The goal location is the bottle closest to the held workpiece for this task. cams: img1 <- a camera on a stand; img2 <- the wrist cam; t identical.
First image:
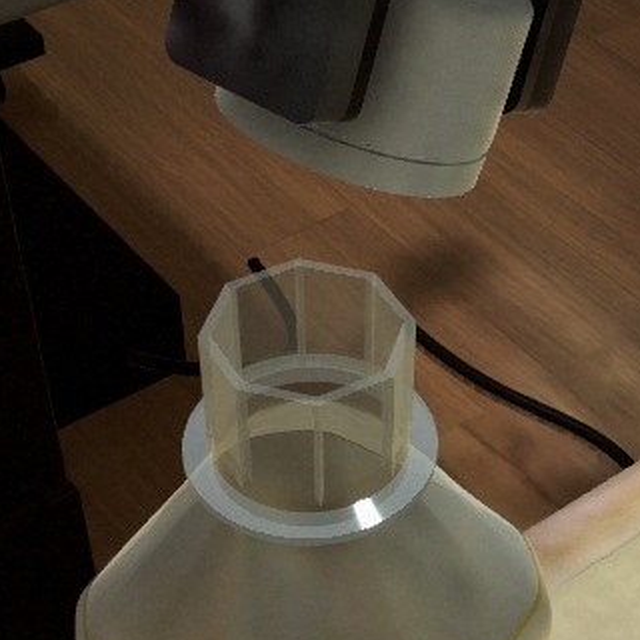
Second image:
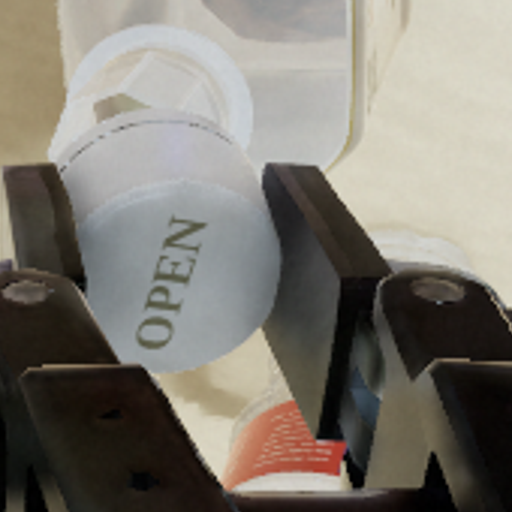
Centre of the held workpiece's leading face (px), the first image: [347, 137]
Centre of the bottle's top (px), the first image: [308, 328]
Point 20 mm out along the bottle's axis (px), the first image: [304, 193]
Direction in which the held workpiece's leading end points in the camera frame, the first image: [-0.33, 0.83, 0.46]
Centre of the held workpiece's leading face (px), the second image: [147, 207]
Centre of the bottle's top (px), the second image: [123, 160]
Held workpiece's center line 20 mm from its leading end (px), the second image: [169, 279]
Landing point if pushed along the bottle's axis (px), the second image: [184, 153]
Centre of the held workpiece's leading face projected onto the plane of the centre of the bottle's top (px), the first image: [347, 278]

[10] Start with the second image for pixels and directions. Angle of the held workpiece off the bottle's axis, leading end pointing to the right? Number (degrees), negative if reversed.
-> -24.2

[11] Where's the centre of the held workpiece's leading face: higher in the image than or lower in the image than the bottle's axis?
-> Higher

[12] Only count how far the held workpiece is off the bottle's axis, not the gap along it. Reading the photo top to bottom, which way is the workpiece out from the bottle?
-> Toward the top
